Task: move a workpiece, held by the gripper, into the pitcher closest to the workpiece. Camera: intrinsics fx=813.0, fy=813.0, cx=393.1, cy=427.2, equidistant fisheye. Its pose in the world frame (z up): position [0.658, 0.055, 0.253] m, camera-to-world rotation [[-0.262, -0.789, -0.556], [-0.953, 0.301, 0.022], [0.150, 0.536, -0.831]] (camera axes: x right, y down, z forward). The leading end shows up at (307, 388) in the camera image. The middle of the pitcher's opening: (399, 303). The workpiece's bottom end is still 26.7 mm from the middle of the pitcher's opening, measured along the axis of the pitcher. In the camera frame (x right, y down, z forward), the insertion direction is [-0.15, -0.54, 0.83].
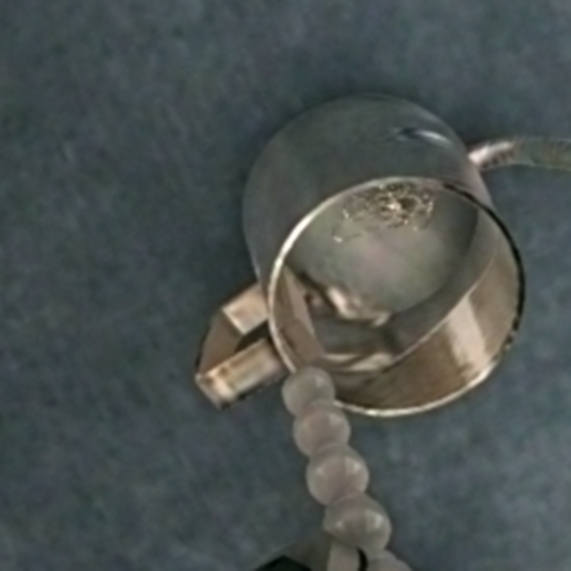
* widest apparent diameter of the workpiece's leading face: 51 px
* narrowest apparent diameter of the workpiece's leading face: 44 px
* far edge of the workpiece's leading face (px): (313, 409)
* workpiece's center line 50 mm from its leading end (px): (357, 526)
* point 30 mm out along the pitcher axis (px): (421, 361)
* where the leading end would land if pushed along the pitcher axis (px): (300, 333)
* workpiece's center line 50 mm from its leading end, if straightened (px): (326, 540)
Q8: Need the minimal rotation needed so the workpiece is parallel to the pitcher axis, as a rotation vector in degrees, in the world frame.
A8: [-6, -1, 0]
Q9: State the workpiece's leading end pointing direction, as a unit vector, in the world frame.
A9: [-0.01, 0.11, -0.99]
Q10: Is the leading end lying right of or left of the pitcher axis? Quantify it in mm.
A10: left, 25 mm
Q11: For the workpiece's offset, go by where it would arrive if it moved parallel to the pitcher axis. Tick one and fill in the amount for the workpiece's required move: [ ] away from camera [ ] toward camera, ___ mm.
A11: Toward camera, 2 mm
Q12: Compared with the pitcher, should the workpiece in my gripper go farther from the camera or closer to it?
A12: It should go closer to the camera.
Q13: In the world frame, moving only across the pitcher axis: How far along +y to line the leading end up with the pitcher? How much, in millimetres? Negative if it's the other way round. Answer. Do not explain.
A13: -25
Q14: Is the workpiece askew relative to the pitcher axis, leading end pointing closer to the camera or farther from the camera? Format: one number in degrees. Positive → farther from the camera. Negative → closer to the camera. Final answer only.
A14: 1
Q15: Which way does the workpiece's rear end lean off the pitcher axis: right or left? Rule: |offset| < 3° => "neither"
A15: right
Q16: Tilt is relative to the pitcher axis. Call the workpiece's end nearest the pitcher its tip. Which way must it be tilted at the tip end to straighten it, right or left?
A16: right
